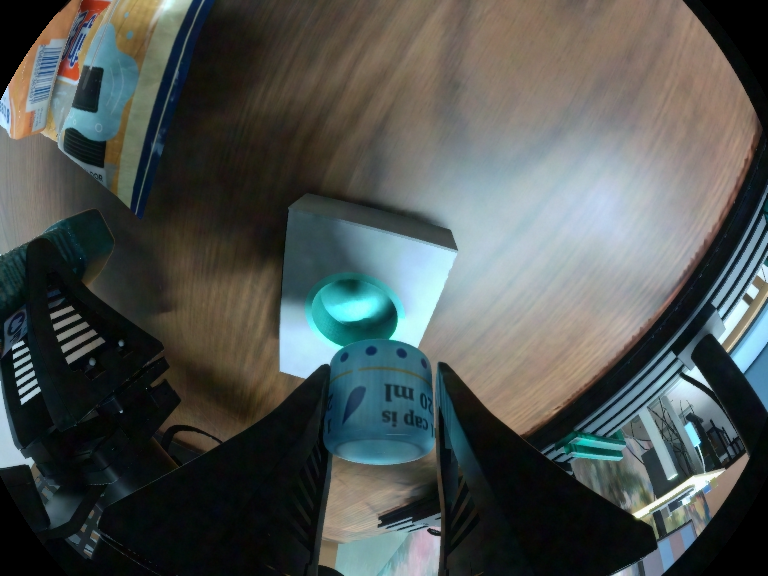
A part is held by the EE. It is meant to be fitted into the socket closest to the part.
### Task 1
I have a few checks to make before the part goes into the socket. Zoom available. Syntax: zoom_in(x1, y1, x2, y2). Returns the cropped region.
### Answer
zoom_in(260, 250, 510, 500)
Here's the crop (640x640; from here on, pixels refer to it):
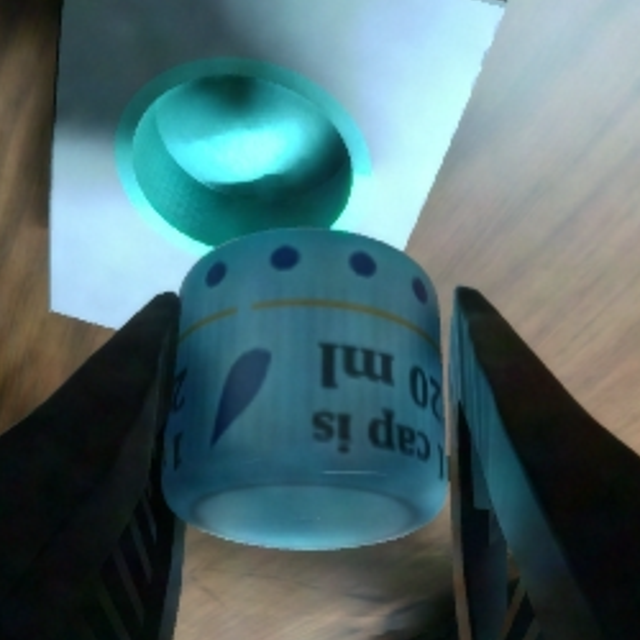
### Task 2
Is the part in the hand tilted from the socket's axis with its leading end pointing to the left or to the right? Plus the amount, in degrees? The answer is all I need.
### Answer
5° left
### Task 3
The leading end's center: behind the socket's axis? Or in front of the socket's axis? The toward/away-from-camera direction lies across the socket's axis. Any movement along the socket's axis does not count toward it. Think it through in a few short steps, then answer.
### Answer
Leading end at [308, 302], socket at [240, 172]
Gap along the axis ≈ 29.0 mm
Pushed straight in, it lands at [324, 171]
Its miss has a component of 17.8 px toward the viewer
Scale that way ≈ 4.81 px/mm
Offset = 17.8 / 4.81 = 3.7 mm
So: in front
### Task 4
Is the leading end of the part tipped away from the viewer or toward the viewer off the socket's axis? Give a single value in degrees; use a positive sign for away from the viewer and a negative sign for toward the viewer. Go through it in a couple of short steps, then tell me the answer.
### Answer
Leading end at [308, 302]
30 mm back along its center line: [303, 519]
If it were straight, that would be at [283, 502]
The difference has a component of 16.7 px away from the viewer
At about 4.03 px/mm, that's 16.7 / 4.03 = 4.1 mm
Its rear end leans asin(4.1 / 30) = 8° that way, so its leading end points toward the viewer
So: -8
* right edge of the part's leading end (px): [431, 313]
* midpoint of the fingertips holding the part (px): [311, 332]
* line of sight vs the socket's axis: 39°
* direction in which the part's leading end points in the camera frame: [0.01, -0.65, 0.76]
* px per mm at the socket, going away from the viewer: 4.7
